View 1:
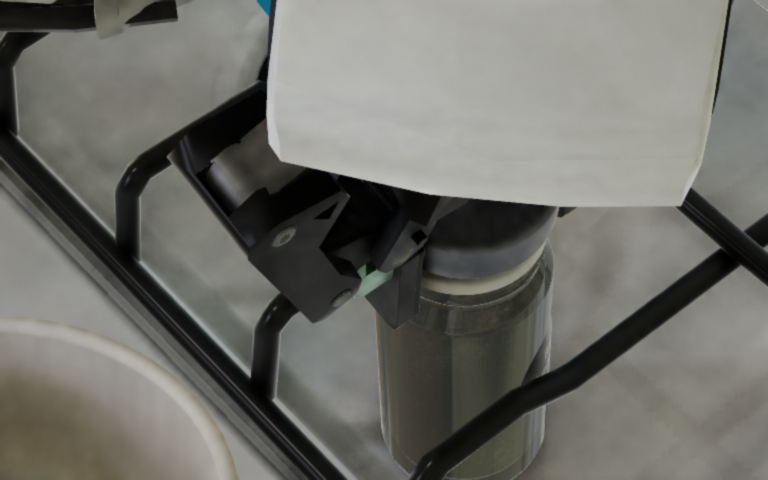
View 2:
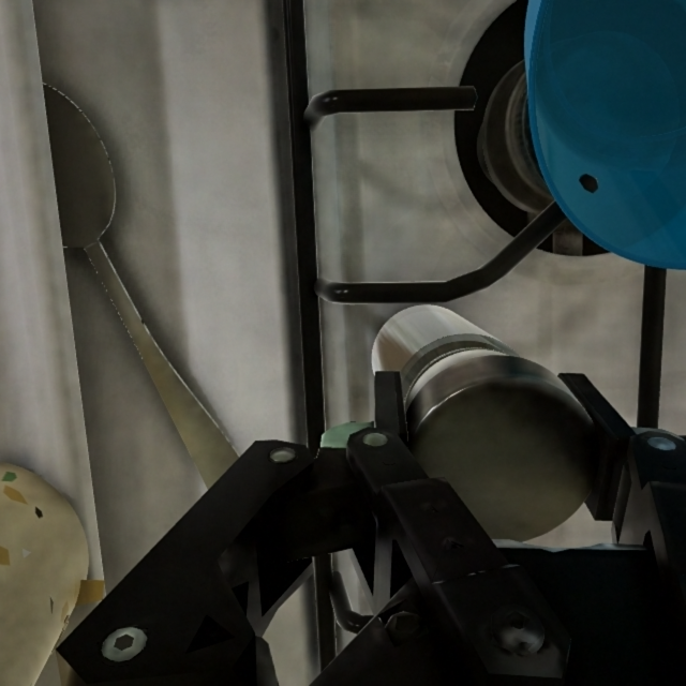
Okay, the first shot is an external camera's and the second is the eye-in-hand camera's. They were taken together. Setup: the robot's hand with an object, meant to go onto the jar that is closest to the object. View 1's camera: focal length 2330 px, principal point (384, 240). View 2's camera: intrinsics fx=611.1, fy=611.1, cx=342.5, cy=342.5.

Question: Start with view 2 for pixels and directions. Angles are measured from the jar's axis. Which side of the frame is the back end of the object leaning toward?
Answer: Left

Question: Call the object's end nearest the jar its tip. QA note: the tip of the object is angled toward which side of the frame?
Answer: Right

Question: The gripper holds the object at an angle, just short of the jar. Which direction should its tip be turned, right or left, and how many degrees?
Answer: Left, 2 degrees

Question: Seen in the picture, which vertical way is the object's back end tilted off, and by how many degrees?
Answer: Down, 10°

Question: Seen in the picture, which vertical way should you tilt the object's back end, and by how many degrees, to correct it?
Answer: Up, 10°

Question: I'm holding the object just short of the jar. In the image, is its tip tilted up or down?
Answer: Up
